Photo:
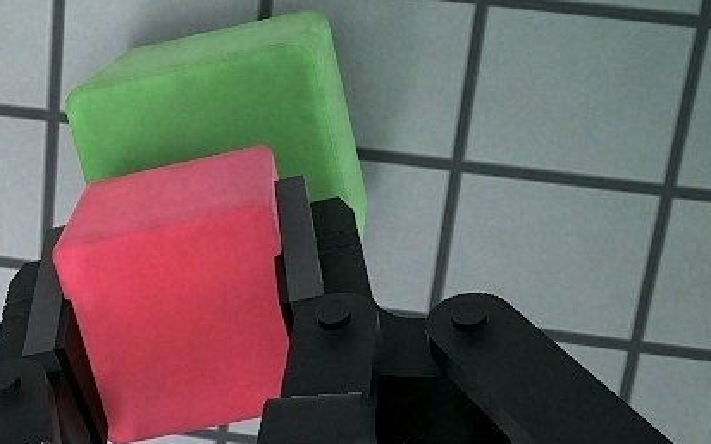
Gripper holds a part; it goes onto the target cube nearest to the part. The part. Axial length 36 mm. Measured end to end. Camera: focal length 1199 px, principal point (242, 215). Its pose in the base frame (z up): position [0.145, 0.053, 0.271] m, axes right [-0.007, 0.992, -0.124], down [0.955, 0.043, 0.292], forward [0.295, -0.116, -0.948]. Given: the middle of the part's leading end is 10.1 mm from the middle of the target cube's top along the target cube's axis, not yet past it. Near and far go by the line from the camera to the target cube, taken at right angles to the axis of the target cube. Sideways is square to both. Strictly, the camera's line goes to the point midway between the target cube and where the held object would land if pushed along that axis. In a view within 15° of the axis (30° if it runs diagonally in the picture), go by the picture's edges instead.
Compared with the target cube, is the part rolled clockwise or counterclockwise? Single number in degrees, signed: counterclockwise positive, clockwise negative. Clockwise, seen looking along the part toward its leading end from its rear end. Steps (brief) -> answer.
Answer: Across its leading end, its midline runs from (109, 271) to (291, 232)
Matched to the target cube, that would run from (109, 271) to (291, 232)
So it's rolled about 0°
So: 0
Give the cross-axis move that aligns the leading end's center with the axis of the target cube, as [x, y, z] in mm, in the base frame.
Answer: [-9.2, 0.6, 0.0]
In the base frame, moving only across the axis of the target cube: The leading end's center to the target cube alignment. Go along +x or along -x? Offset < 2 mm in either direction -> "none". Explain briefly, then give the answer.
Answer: Move right ≈ -3.5 mm, along [0.44, 0.90, 0.00]
Move farther from the camera ≈ -8.6 mm, along [0.90, -0.44, 0.00]
x: -3.5 × 0.44 + -8.6 × 0.9 = -9.3 mm
So: -x
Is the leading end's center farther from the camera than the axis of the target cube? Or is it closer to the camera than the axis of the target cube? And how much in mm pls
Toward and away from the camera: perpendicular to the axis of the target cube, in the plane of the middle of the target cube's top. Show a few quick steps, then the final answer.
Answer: Leading end at (199, 252), target cube at (211, 189)
Gap along the axis ≈ 10.1 mm
Pushed straight on, it lands at (207, 235)
Its miss has a component of 41.9 px farther from the camera
Scale that way ≈ 4.88 px/mm
Offset = 41.9 / 4.88 = 8.6 mm
So: 8.6 mm farther
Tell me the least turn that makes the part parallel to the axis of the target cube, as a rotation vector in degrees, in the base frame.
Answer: [6, -1, 0]
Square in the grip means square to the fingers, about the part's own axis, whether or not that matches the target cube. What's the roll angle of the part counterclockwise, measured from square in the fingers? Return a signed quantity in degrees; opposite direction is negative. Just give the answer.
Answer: 0
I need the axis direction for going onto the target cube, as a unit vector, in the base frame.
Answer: [0.00, 0.00, -1.00]
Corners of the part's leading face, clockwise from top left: (83, 182), (270, 141), (312, 319), (133, 356)
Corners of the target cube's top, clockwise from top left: (62, 98), (305, 46), (357, 279), (124, 321)
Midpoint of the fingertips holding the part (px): (189, 263)
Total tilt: 6 deg
